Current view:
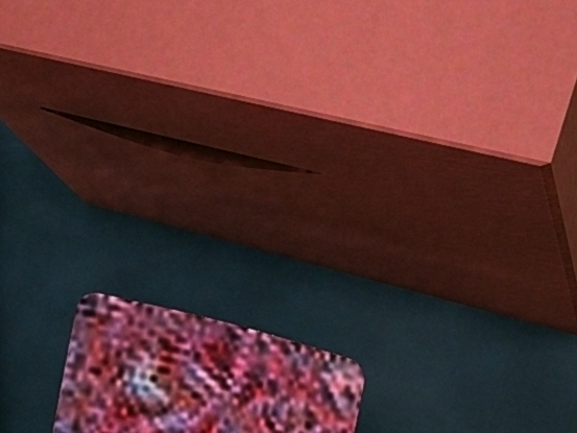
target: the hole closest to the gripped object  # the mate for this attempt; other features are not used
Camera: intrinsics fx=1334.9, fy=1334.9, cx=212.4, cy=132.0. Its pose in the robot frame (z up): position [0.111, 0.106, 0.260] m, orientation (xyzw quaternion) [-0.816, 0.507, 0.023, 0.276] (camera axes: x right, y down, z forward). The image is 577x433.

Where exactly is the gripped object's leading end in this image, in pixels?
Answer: (223,323)
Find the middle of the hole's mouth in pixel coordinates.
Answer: (180,147)
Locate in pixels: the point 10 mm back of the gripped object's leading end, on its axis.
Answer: (212,379)
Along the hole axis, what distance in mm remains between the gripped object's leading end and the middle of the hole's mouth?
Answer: 27 mm
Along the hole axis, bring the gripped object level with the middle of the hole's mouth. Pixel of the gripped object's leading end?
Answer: (275,185)
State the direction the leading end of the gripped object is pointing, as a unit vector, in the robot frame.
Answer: [0.92, 0.18, 0.35]
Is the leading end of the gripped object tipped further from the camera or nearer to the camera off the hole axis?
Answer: nearer
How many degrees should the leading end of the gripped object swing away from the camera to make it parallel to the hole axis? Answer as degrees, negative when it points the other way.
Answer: 18
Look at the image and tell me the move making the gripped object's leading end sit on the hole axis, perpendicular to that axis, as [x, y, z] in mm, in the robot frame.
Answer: [-2.6, 16.6, 8.1]
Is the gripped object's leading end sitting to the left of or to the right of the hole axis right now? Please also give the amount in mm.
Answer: 19 mm right
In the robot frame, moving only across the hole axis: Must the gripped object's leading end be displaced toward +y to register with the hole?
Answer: yes
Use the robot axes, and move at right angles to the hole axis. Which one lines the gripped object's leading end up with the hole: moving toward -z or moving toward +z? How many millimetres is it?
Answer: 8 mm +z
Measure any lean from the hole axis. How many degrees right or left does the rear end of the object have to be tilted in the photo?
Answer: 10° left.
